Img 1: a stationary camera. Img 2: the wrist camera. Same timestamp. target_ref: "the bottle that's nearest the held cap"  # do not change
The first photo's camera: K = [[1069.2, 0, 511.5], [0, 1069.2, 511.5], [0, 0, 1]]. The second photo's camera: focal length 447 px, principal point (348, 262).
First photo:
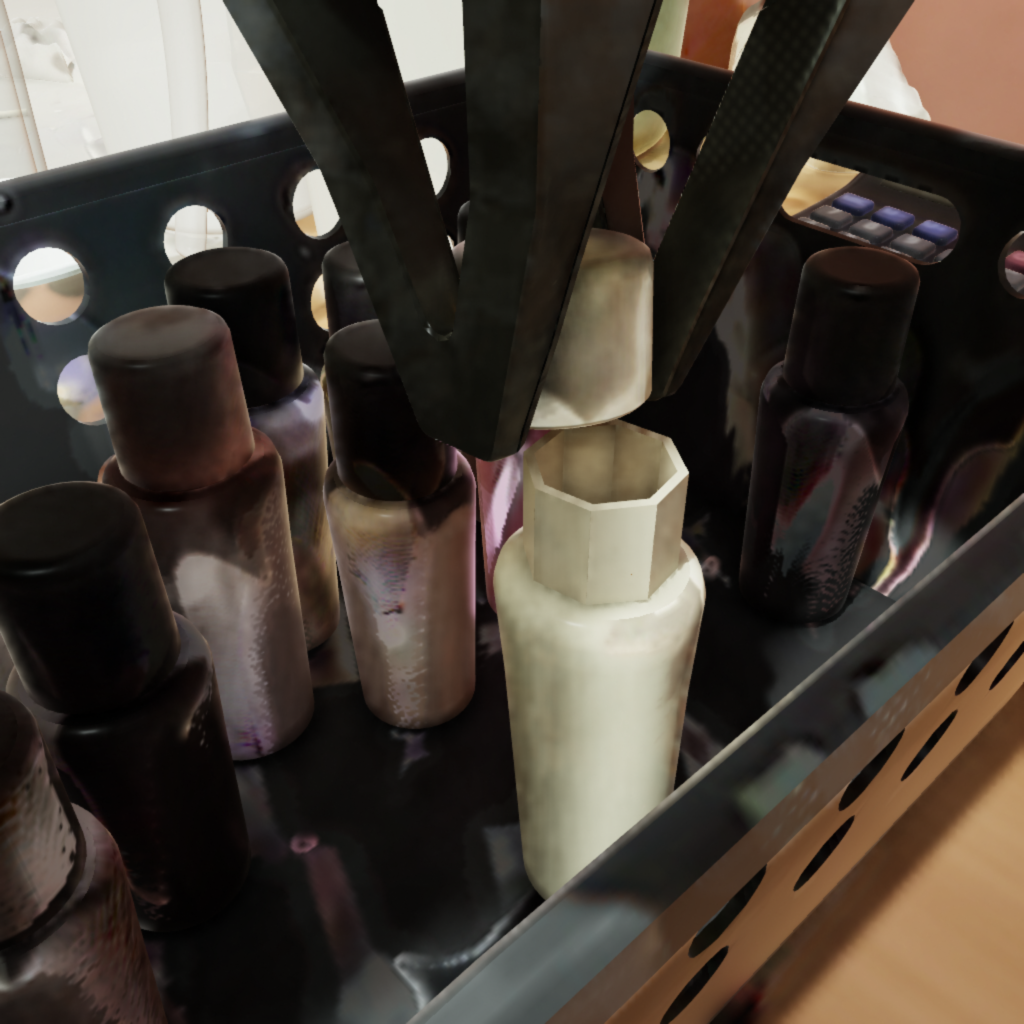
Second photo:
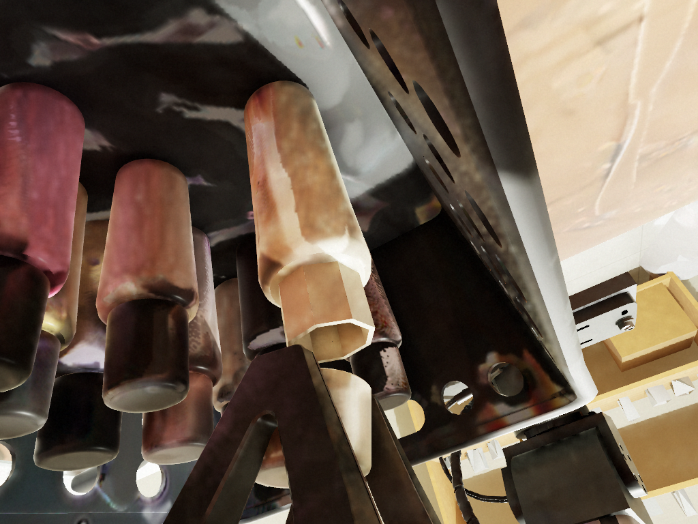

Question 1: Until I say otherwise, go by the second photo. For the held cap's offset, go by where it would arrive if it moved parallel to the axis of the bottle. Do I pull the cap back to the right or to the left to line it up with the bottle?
right
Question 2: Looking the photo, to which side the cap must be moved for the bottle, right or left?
Right
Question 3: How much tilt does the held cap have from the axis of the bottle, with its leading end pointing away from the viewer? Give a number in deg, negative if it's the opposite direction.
3
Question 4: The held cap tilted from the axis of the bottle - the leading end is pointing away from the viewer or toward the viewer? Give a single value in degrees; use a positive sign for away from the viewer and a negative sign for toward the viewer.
3
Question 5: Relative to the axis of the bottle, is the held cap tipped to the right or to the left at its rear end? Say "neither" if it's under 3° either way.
left
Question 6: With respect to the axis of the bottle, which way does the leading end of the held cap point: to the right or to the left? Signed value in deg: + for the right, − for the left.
12
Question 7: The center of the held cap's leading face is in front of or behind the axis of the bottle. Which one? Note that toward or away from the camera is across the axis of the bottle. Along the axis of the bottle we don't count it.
behind
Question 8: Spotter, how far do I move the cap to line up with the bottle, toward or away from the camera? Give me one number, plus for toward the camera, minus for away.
+6.0 mm
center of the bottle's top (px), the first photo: (604, 462)
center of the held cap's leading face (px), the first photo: (549, 396)
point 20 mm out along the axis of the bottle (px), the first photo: (612, 329)
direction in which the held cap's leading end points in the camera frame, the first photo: [0.02, 0.91, 0.41]
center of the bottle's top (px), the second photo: (331, 343)
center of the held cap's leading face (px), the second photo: (314, 388)
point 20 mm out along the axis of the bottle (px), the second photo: (349, 425)
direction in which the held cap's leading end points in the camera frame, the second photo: [-0.01, -0.79, 0.62]
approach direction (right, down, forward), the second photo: [-0.22, -0.79, 0.57]
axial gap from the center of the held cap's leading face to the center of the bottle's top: 7.9 mm
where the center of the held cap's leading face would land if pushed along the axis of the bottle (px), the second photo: (309, 358)
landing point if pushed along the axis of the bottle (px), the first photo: (548, 445)
